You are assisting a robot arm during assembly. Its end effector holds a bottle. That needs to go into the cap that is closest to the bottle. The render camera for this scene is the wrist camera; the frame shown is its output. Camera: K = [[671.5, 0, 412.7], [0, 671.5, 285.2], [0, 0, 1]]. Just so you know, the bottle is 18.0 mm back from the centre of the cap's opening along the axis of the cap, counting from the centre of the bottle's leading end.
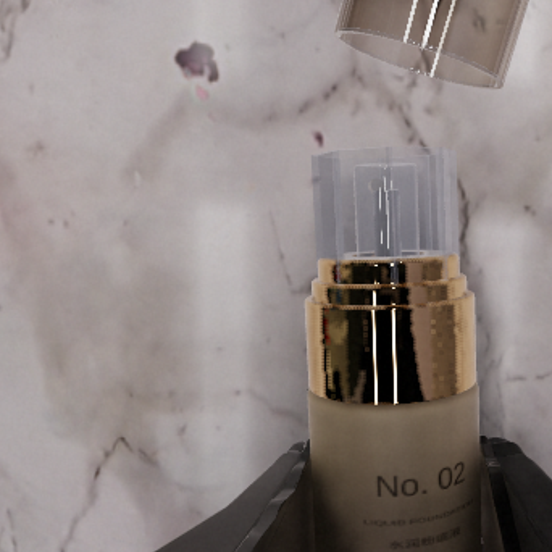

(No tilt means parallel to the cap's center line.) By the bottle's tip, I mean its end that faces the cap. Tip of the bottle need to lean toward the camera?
Yes
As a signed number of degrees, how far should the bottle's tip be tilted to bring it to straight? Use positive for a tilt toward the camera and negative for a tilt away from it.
+4°
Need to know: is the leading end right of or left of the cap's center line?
left
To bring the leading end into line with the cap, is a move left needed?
no
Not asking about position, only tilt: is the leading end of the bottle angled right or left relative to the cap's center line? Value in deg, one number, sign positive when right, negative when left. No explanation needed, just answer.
-18
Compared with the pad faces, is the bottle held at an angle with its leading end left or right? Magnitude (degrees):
0°
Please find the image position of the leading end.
[384, 152]
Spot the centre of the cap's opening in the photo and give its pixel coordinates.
[418, 62]
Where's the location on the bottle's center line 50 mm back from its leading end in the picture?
[393, 404]
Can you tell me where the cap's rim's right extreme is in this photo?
[496, 86]
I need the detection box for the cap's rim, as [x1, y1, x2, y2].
[339, 33, 497, 87]
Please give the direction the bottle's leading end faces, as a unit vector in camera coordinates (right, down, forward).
[-0.03, -0.99, -0.11]
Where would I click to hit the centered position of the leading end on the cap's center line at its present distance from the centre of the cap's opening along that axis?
[392, 155]
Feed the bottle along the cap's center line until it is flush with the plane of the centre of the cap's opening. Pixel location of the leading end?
[410, 59]
